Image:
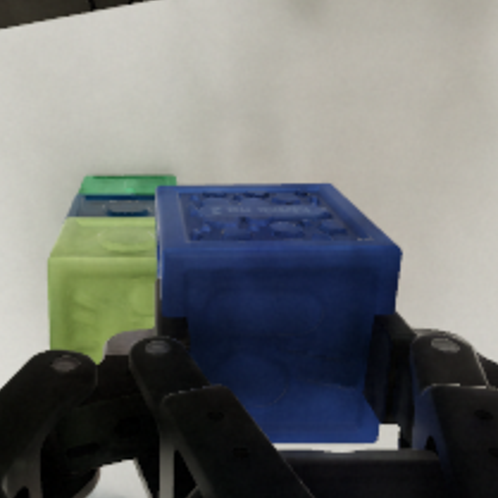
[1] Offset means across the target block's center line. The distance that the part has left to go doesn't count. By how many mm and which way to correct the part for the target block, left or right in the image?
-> 42 mm left

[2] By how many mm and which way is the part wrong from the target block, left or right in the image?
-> 42 mm right

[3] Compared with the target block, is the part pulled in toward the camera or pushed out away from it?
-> Pulled in

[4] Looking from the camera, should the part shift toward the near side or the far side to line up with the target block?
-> Far side

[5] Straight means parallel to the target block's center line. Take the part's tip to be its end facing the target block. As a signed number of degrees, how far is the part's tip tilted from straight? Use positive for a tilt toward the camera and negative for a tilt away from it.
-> +4°

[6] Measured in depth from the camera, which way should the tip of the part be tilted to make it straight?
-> Away from the camera
